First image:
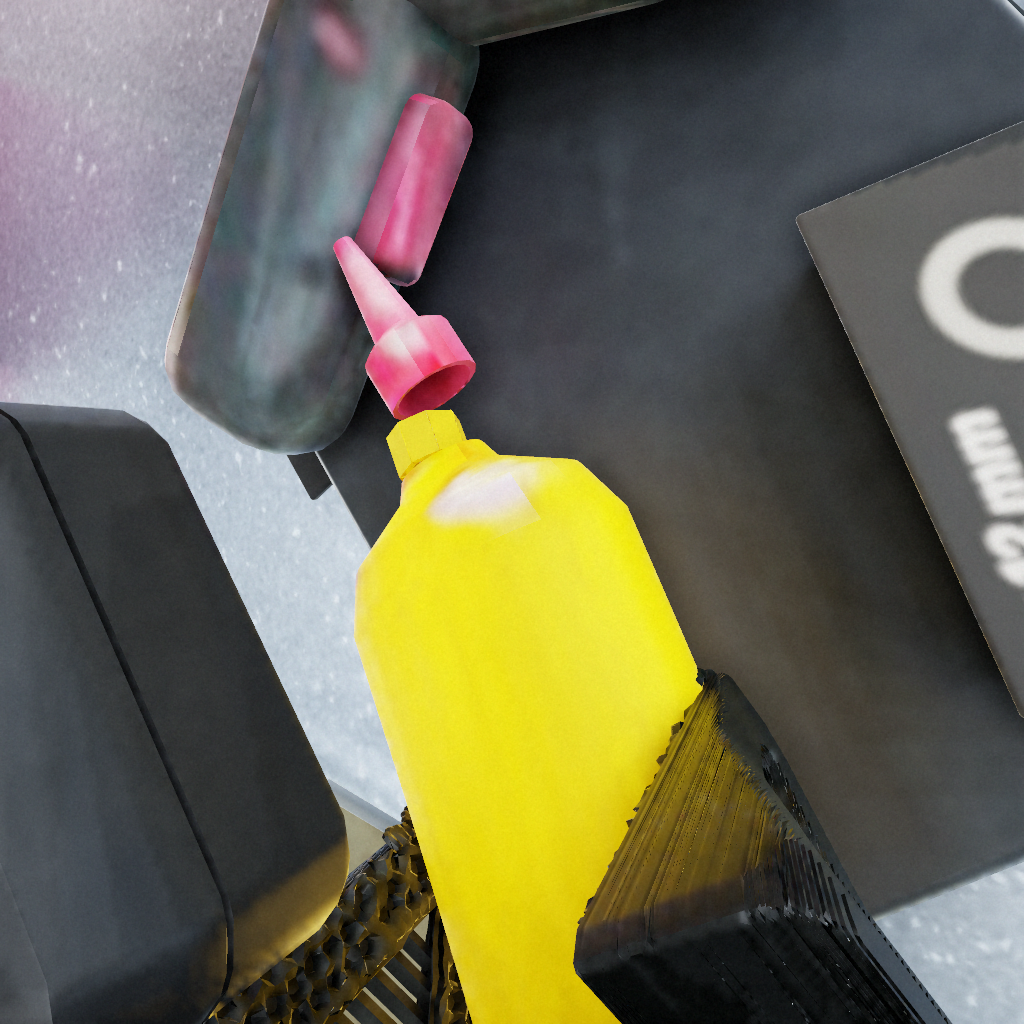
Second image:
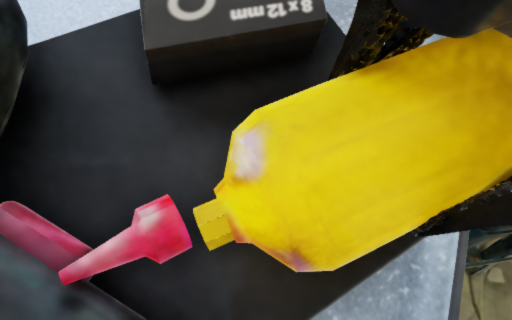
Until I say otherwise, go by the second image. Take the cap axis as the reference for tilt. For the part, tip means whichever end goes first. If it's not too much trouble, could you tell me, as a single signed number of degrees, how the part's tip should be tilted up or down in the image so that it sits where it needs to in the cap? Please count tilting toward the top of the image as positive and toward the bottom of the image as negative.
-2°

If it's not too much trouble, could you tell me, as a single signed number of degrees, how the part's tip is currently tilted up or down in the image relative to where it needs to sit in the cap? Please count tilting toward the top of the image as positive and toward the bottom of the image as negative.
+2°

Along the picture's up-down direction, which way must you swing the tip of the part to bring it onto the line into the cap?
Downward

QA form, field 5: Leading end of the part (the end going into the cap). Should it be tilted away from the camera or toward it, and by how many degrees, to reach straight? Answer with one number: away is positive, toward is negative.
-14°

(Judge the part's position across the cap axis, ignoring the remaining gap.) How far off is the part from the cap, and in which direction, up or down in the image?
6 mm down

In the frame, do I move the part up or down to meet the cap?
up

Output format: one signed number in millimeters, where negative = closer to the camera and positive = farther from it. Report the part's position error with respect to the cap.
-2
